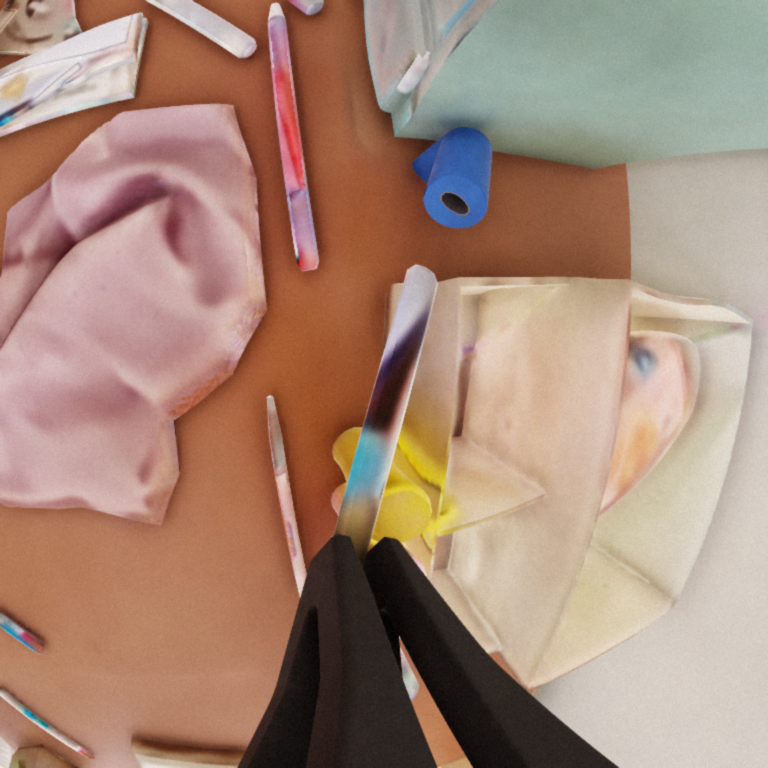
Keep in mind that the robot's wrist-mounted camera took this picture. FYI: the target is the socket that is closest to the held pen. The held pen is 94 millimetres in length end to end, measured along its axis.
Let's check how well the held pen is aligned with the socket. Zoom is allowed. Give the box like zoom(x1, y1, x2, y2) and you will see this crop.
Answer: zoom(340, 130, 580, 370)
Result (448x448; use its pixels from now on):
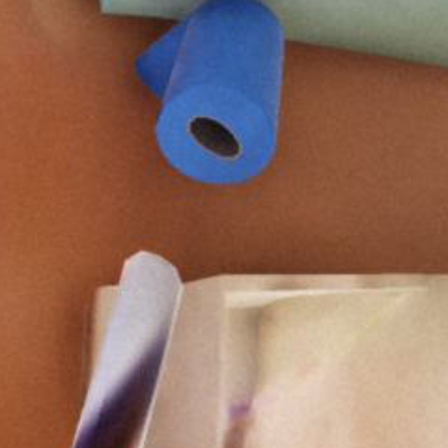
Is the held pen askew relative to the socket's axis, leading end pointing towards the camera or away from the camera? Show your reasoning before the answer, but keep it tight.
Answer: If it were straight, the held pen would be seen about 45° from end-on
It's seen about 60° from end-on
Its tail end leans 60 - 45 = 15° away from the camera, so its leading end points towards the camera
Answer: towards
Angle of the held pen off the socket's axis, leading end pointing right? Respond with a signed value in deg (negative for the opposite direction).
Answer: 0
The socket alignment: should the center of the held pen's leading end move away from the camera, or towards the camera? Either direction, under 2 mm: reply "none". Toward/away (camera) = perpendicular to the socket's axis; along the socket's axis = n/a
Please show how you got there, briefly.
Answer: Leading end at (158, 262), socket at (215, 137)
Gap along the axis ≈ 33.4 mm
Pushed straight in, it lands at (191, 129)
Its miss has a component of 2.2 px towards the camera
Scale that way ≈ 4.74 px/mm
Offset = 2.2 / 4.74 = 0.5 mm
Answer: none
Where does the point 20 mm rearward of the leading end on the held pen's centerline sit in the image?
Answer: (123, 394)
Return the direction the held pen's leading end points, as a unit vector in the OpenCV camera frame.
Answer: [0.26, -0.94, 0.22]
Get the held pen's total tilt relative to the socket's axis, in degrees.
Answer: 15°
